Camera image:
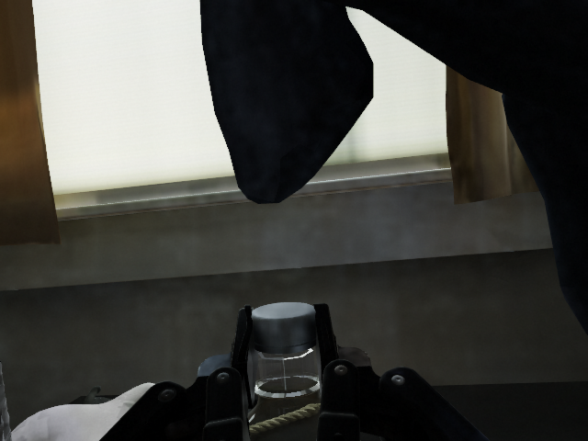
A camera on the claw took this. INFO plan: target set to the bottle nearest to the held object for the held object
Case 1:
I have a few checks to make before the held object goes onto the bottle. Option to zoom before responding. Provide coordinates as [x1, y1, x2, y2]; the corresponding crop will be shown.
[230, 290, 330, 390]
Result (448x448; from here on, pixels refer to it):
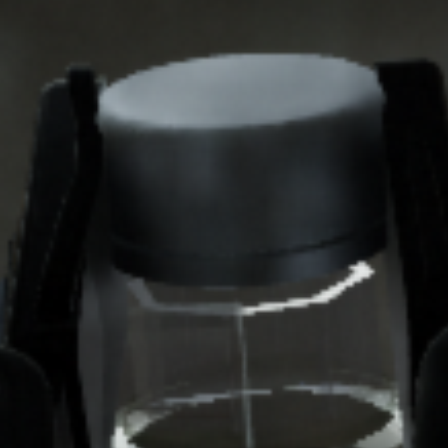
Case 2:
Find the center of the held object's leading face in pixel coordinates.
x=249, y=234
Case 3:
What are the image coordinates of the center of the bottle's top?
x=249, y=277
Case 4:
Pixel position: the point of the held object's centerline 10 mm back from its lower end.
x=242, y=130
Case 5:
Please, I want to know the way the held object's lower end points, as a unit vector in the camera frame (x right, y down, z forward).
[0.06, 1.00, 0.07]
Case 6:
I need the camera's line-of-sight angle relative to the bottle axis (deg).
75°
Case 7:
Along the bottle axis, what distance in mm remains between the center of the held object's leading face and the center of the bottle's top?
3.1 mm
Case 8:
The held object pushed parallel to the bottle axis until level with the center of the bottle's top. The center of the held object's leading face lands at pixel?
x=251, y=267
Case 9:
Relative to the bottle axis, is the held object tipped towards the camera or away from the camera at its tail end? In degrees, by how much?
Towards, 4°
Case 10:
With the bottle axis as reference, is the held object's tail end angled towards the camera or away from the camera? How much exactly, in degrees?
Towards, 4°
